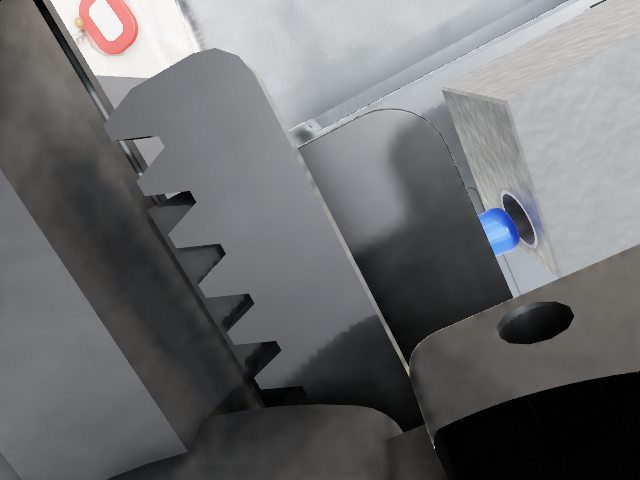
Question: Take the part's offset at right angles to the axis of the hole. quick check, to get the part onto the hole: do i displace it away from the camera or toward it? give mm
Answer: toward the camera, 3.2 mm
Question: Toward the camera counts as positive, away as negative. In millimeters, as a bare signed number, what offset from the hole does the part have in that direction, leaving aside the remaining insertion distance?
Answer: -3.2
